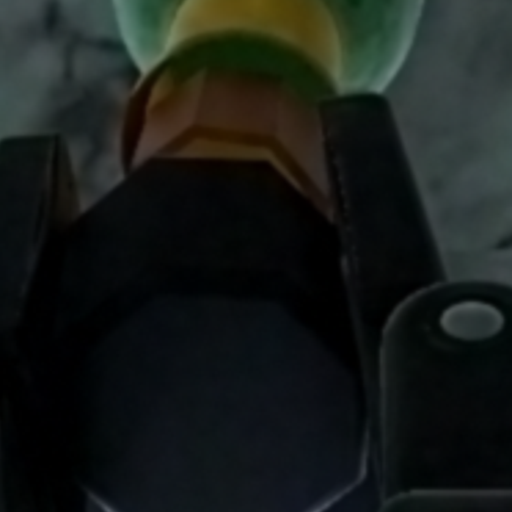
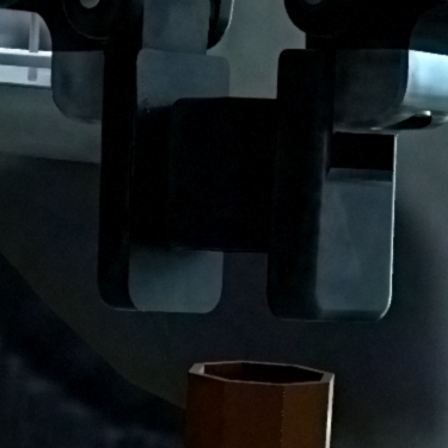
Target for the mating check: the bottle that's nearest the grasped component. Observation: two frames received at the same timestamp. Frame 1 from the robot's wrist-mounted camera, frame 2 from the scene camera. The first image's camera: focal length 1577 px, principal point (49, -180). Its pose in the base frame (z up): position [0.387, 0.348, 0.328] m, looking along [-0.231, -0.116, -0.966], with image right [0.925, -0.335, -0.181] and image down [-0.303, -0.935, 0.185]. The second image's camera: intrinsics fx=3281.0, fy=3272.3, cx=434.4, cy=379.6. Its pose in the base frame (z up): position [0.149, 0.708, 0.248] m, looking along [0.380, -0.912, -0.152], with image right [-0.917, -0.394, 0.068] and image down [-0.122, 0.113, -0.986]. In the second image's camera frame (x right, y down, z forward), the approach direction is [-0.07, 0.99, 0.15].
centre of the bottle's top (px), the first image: (224, 223)
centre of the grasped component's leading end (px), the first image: (204, 274)
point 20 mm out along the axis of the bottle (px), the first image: (208, 319)
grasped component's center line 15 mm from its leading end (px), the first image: (208, 372)
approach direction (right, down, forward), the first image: [0.18, -0.18, 0.97]
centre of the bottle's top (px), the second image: (261, 372)
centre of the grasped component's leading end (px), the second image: (255, 252)
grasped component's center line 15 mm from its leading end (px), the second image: (259, 147)
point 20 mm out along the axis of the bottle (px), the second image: (269, 236)
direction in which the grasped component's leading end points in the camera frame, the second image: [-0.04, 1.00, 0.02]
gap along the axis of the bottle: 17.8 mm
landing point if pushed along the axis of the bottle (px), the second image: (248, 374)
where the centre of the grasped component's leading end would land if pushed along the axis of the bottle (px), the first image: (219, 194)
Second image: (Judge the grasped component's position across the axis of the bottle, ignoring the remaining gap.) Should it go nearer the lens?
No
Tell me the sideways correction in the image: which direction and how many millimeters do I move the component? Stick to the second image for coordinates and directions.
Right, 1.9 mm
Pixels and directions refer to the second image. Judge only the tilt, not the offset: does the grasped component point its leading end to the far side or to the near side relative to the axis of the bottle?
near side
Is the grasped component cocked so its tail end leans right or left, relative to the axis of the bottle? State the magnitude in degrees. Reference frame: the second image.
1° left
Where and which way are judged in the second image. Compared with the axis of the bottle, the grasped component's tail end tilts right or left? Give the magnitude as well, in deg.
1° left
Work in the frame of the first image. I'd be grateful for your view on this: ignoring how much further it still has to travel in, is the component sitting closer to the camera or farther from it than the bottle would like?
closer
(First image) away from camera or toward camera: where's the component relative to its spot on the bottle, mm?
toward camera, 3.1 mm
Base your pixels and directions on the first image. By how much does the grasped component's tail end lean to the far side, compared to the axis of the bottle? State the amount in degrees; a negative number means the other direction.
3
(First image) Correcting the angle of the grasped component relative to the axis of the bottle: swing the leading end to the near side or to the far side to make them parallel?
far side
